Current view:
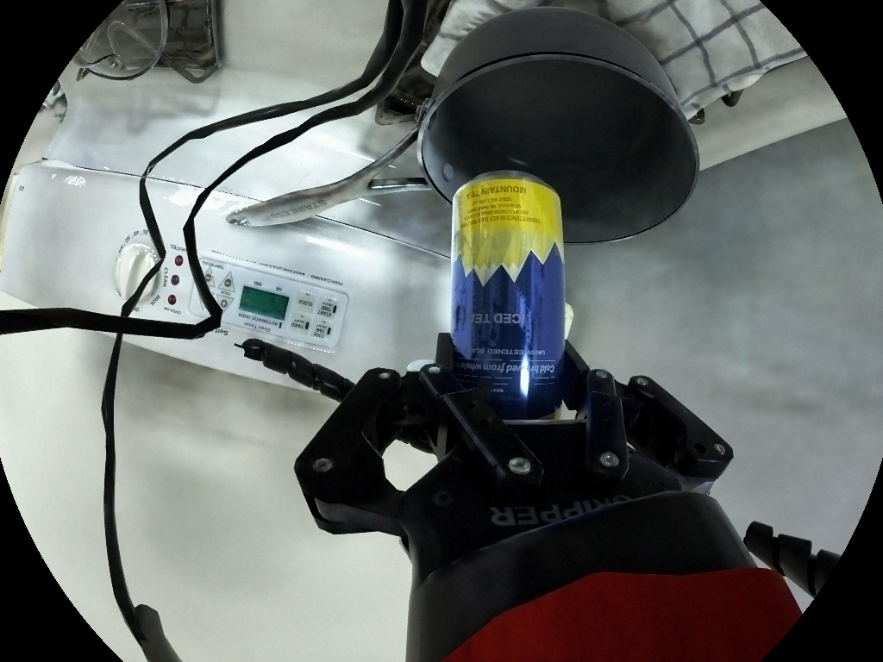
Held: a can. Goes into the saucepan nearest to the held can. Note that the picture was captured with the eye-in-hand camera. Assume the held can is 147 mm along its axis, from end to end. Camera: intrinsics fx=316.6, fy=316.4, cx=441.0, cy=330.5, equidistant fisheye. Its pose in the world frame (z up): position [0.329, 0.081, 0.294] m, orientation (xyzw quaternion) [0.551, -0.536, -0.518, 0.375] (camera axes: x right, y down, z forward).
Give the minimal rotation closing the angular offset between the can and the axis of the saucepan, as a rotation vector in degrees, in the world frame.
[-7, 9, 0]

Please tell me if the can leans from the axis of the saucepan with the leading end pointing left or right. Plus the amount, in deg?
6° left

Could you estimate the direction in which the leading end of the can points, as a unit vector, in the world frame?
[0.15, 0.12, -0.98]
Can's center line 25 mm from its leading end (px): [507, 233]
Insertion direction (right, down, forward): [0.17, -0.97, 0.18]

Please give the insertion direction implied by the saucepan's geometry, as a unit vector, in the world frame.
[0.00, 0.00, -1.00]
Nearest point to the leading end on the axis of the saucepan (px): [560, 201]

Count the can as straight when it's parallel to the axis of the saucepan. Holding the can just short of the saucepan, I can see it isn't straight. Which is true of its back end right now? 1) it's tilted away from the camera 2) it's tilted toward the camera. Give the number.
1

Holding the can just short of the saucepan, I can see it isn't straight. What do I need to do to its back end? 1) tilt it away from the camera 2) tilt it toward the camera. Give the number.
2
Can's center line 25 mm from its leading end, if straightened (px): [501, 230]

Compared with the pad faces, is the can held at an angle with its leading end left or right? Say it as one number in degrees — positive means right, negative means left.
-1
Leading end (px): [505, 191]
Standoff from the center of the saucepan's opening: 18.3 mm
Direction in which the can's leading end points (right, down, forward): [0.03, -1.00, 0.04]
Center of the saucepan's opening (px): [560, 176]
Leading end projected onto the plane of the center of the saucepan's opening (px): [508, 167]
